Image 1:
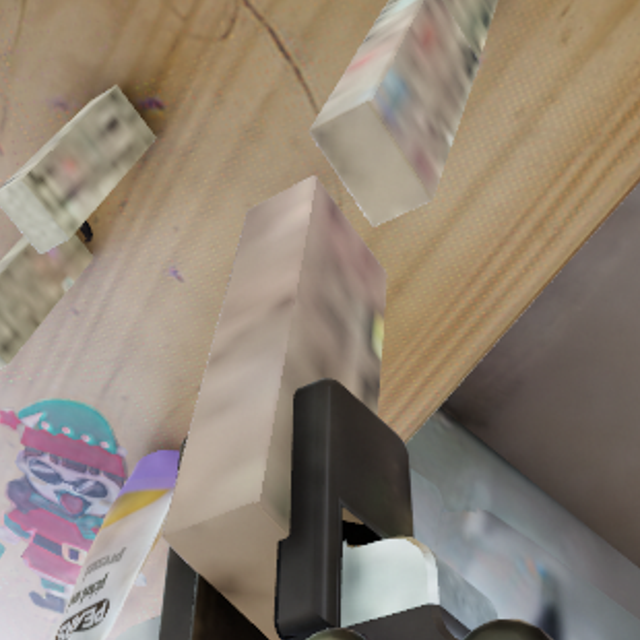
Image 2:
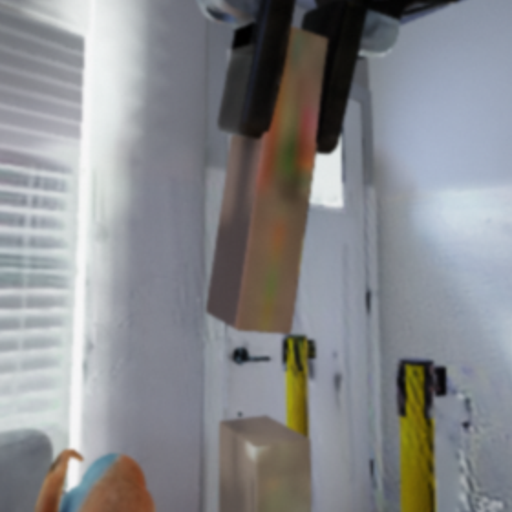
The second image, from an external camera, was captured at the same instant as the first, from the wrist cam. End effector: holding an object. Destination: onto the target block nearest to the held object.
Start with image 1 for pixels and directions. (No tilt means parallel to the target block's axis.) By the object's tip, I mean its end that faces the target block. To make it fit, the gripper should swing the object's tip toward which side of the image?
Right

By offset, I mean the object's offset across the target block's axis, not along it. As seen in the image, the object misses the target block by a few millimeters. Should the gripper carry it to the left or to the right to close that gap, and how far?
To the right, 3.0 mm

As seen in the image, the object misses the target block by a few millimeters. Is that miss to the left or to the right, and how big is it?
To the left, 3.0 mm

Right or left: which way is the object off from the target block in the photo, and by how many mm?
Left, 3.0 mm

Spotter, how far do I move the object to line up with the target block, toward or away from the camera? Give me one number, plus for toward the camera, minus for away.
+3.2 mm

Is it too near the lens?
No

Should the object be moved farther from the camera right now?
No
